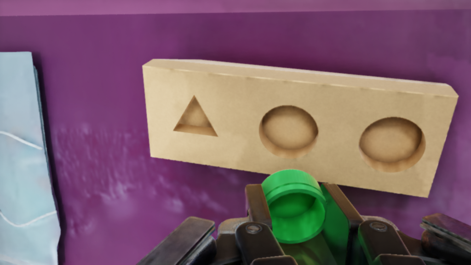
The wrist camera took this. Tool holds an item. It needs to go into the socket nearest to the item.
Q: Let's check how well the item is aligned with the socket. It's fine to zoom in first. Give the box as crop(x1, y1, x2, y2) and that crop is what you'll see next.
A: crop(200, 65, 400, 265)
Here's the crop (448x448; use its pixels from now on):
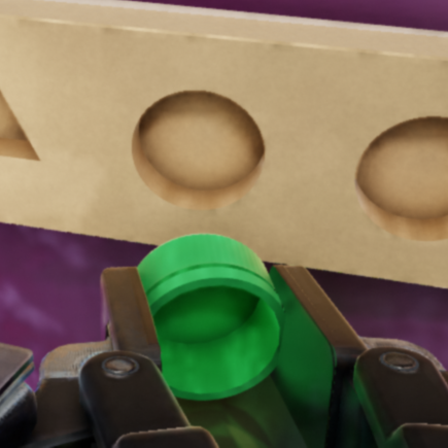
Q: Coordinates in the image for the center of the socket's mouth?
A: (196, 152)
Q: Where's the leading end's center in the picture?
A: (196, 288)
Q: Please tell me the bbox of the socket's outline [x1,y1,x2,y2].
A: [132, 90, 264, 210]
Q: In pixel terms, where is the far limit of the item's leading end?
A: (183, 342)
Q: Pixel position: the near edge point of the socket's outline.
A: (210, 91)
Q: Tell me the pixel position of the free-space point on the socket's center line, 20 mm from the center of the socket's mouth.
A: (185, 192)
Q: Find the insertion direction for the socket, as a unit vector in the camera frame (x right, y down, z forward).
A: [0.24, -0.43, 0.87]
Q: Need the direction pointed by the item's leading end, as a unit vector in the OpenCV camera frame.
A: [-0.05, -0.47, 0.88]
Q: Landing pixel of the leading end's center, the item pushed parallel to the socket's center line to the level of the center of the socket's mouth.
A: (212, 208)
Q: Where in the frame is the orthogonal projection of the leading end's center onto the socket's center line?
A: (177, 224)
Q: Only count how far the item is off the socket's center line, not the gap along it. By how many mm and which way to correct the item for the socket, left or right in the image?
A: 7 mm left
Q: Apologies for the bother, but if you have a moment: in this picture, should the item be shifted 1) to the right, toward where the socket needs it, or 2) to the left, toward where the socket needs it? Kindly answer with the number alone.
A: 2
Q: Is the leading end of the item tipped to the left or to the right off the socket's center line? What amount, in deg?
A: 17° left
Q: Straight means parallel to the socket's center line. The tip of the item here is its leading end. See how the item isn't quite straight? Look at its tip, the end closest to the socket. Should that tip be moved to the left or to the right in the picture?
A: Right
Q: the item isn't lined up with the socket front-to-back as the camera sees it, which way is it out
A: back, away from the camera
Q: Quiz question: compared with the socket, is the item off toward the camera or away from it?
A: Away from it
